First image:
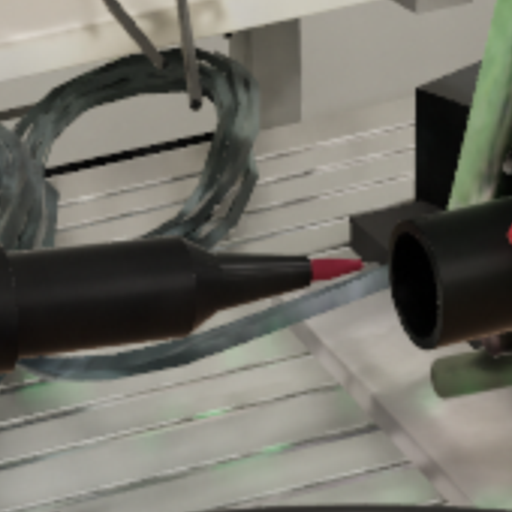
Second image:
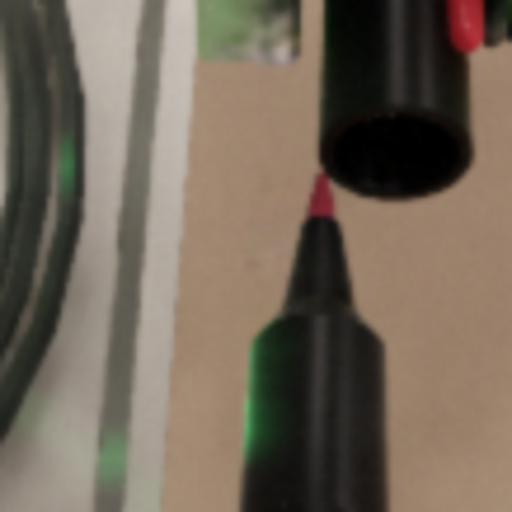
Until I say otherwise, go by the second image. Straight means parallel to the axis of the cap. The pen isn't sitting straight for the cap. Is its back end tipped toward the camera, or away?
Toward

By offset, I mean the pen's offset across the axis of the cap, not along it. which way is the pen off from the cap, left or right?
left

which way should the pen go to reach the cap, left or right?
right

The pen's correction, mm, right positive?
5.0 mm
